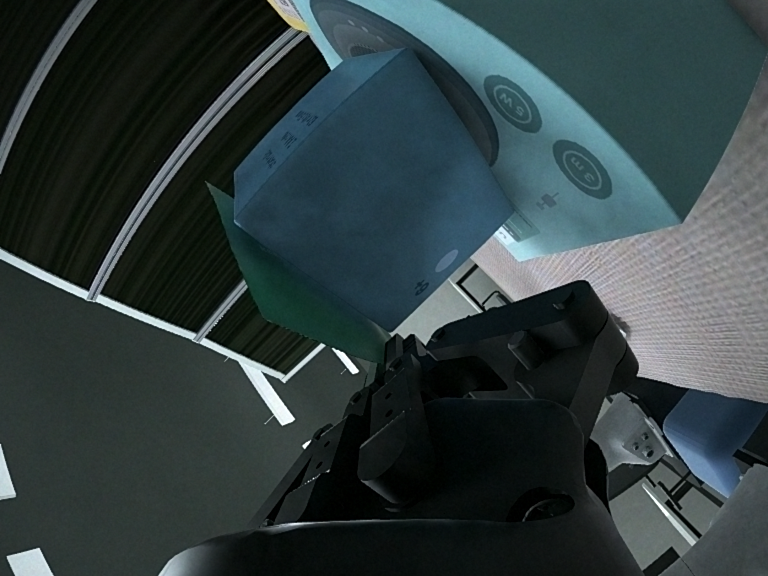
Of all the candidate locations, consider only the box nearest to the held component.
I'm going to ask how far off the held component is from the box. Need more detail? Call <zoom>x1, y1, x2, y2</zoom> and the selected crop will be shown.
<zoom>180, 90, 530, 440</zoom>
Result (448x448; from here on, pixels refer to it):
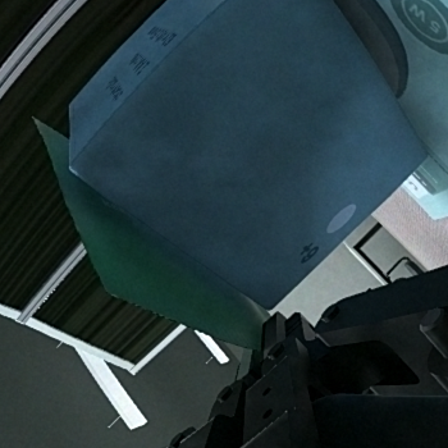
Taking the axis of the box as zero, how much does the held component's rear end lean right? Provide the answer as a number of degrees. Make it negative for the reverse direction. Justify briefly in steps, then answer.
Leading end at [180, 242]
10 mm back along its center line: [161, 263]
If it were straight, that would be at [161, 263]
The difference has a component of 0.1 px right
At about 2.91 px/mm, that's 0.1 / 2.91 = 0.0 mm
Its rear end leans asin(0.0 / 10) = 0° that way
Final answer: 0
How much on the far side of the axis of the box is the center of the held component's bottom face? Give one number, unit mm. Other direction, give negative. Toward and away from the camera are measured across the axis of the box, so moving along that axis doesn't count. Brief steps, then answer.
Leading end at [180, 242], box at [160, 204]
Gap along the axis ≈ 3.0 mm
Pushed straight on, it lands at [186, 236]
Its miss has a component of 5.3 px toward the camera
Scale that way ≈ 0.6 px/mm
Offset = 5.3 / 0.6 = 8.8 mm
Final answer: -8.8
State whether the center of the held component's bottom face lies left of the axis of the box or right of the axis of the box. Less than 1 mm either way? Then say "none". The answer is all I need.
right
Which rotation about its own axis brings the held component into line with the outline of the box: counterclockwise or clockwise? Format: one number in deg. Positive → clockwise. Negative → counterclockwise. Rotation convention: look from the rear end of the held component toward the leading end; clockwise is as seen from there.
-12
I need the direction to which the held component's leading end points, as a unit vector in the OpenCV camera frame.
[0.70, -0.70, -0.12]
